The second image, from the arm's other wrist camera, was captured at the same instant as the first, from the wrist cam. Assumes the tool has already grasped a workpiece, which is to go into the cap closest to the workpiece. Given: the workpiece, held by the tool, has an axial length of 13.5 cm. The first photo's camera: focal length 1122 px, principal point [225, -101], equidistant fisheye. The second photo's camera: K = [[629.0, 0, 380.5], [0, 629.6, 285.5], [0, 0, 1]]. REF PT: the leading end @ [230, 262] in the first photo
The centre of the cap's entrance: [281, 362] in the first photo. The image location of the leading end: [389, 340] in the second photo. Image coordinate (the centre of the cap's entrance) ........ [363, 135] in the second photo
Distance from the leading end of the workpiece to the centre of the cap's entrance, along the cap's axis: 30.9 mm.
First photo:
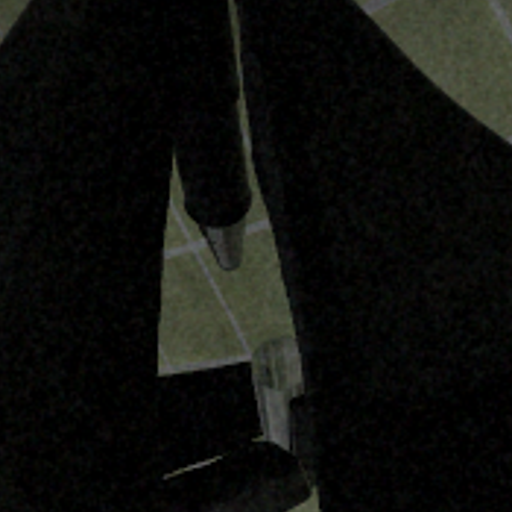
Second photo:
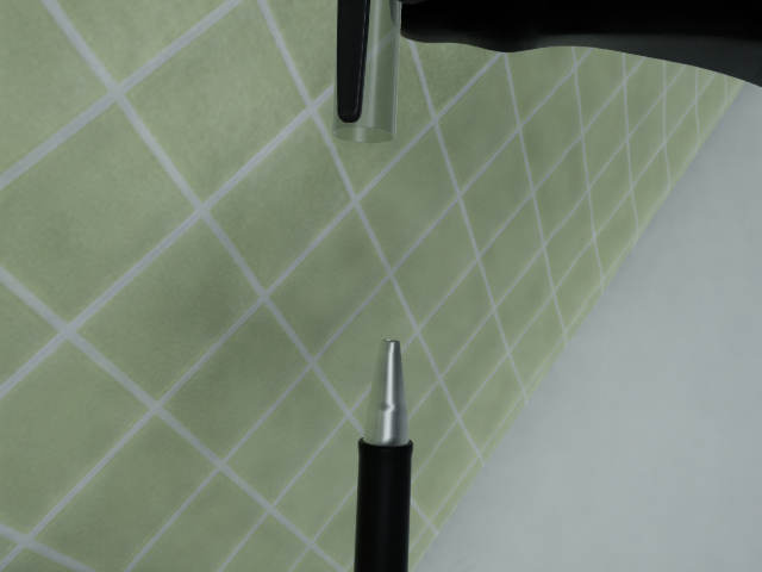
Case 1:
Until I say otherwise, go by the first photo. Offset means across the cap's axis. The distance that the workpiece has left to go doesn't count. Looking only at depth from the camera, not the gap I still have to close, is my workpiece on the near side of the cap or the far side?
It's on the far side.
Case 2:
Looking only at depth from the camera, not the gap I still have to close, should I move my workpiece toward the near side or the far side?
Toward the near side.
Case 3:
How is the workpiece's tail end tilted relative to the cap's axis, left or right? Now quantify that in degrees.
0°
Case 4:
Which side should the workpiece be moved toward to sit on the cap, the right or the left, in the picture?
right
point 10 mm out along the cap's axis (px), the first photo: [278, 334]
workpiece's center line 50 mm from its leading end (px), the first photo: [183, 10]
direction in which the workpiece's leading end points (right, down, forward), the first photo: [0.10, 0.75, 0.66]
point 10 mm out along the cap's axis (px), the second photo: [360, 201]
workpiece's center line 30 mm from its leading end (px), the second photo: [381, 537]
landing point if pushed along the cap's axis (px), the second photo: [398, 139]
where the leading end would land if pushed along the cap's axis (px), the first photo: [247, 360]
